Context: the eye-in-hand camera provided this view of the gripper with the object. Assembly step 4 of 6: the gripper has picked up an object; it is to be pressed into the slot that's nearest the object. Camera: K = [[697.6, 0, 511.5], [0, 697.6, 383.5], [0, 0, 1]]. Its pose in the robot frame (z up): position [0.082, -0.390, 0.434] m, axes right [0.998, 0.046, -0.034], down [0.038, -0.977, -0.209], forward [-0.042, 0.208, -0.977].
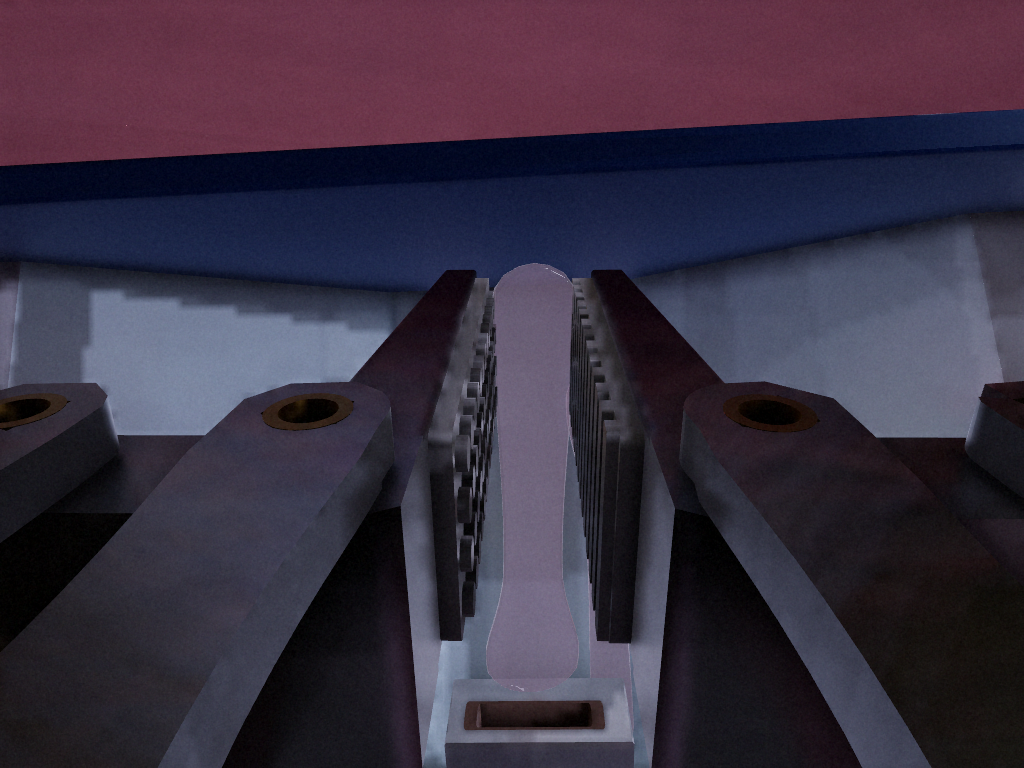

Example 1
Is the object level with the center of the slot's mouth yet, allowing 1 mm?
Yes

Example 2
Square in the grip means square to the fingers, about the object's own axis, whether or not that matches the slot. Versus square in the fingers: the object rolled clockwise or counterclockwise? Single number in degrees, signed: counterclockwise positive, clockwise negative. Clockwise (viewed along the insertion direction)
4

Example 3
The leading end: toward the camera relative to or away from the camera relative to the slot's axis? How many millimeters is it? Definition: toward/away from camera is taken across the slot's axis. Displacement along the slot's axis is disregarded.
Away, 7.5 mm

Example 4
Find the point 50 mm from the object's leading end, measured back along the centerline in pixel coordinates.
(532, 570)

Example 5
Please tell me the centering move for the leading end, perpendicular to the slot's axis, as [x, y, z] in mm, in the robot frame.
[0.6, -4.0, 6.3]

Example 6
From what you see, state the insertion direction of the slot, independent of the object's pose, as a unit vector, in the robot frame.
[0.06, -0.84, -0.53]

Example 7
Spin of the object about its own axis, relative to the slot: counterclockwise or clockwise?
Counterclockwise

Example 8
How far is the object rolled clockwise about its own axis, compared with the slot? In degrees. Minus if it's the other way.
-4

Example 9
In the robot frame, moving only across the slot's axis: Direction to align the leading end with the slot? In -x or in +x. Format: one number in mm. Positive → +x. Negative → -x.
0.6

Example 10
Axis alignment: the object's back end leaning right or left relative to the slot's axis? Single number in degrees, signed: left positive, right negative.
-1

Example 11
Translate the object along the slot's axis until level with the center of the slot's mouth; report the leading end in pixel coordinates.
(532, 691)

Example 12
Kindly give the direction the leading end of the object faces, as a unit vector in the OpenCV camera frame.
[0.02, 0.77, 0.63]

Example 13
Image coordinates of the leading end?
(532, 689)

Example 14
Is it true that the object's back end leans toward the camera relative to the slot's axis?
Yes

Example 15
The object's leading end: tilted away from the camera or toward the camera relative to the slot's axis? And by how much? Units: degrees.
Away, 19°

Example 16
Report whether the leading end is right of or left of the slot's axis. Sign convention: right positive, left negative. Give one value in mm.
-0.2

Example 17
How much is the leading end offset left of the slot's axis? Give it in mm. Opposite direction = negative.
0.2

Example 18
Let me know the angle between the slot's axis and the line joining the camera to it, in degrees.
44°

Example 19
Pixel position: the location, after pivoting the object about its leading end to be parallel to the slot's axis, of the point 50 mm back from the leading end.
(526, 517)

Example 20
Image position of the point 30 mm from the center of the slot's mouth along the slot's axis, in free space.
(530, 613)

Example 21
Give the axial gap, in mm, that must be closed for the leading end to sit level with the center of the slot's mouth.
0.6 mm

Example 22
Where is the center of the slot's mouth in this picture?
(534, 714)

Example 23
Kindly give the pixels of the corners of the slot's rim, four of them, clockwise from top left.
(478, 703), (590, 702), (592, 726), (475, 727)
